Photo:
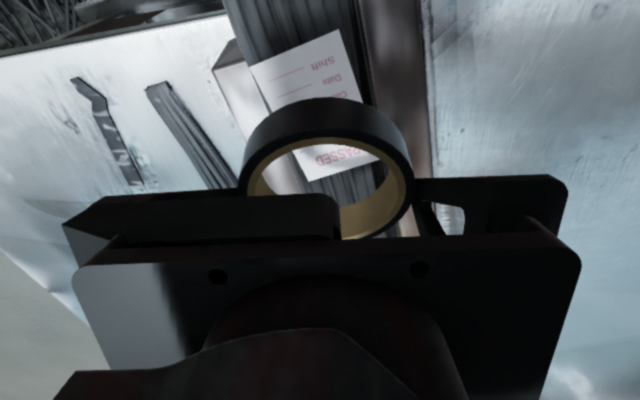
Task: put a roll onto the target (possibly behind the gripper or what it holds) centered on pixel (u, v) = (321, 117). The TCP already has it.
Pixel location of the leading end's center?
(325, 167)

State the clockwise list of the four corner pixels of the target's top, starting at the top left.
(248, 67), (339, 28), (382, 159), (308, 182)

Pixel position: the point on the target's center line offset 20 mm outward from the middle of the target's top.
(321, 132)

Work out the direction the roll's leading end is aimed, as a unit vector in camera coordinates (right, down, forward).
[-0.01, -0.75, 0.66]

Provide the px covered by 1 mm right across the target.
1.5

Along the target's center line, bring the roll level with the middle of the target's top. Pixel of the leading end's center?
(325, 120)

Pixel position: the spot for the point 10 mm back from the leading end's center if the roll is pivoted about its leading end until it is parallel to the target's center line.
(325, 179)

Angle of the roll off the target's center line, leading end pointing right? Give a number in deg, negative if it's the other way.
-1

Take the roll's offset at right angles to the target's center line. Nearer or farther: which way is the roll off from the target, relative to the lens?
Farther

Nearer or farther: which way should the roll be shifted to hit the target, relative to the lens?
Nearer

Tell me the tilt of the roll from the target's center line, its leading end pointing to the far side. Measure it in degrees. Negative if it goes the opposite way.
-9
